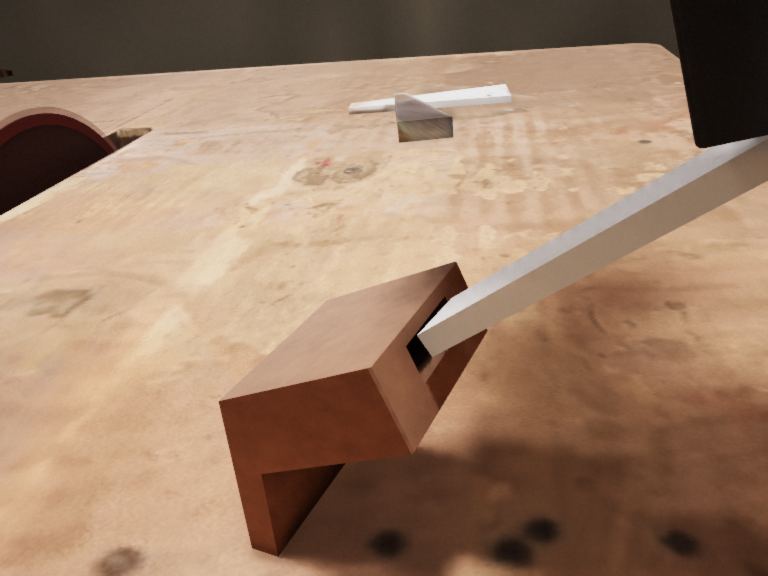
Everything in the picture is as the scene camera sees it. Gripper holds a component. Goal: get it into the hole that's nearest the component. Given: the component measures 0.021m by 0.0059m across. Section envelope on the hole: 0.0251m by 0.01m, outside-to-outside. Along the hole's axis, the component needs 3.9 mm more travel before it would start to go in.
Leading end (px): [442, 326]
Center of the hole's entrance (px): [435, 337]
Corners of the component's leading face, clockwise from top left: [451, 298], [465, 317], [432, 357], [416, 335]
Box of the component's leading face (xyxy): [416, 298, 465, 357]
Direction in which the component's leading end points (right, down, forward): [-0.69, 0.44, 0.57]
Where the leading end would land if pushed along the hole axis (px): [428, 329]
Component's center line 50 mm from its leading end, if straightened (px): [664, 271]

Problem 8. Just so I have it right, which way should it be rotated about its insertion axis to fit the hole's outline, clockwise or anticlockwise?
Anticlockwise

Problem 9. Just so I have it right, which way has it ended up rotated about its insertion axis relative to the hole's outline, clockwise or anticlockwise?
Clockwise

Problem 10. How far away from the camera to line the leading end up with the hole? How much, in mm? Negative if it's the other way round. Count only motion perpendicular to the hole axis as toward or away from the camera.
2.3

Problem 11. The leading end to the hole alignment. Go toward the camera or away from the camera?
Away

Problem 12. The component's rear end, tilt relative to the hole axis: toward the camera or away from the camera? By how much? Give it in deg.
Toward, 4 degrees

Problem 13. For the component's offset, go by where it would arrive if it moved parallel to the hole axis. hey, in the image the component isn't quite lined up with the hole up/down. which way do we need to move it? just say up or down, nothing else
down

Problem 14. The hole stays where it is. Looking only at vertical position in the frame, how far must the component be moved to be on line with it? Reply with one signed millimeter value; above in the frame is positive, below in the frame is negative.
-2.3 mm
